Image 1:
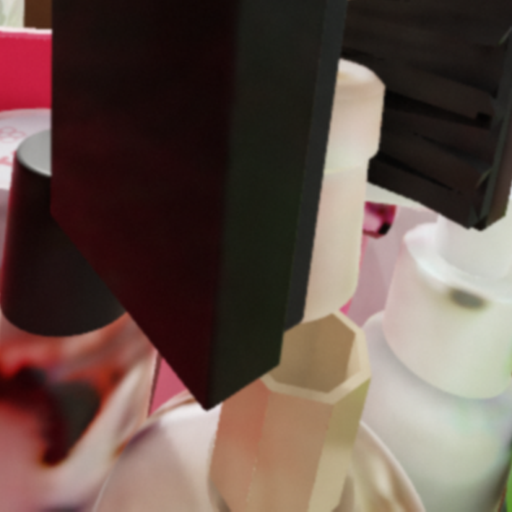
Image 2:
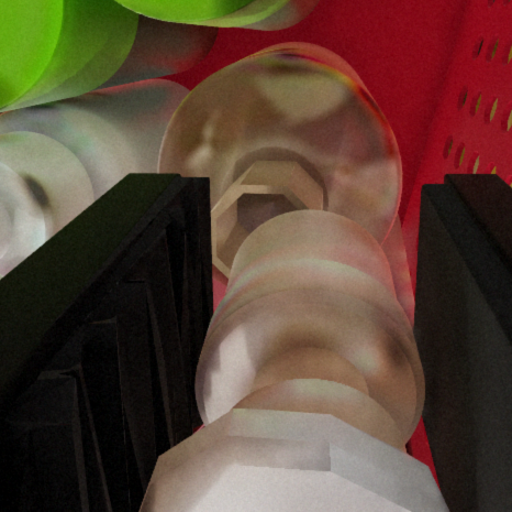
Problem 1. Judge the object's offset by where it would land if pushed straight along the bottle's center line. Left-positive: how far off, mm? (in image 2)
-8.9 mm

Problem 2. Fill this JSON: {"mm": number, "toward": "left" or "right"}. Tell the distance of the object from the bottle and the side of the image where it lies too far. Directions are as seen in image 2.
{"mm": 8.9, "toward": "right"}

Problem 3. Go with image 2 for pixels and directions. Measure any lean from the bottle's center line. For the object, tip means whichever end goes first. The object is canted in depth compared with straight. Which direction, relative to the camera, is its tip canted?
Toward the camera

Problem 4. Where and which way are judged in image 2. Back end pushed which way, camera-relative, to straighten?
Toward the camera.

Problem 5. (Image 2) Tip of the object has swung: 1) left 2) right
1

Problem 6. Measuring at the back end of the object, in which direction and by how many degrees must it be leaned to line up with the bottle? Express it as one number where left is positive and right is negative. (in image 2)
+2°
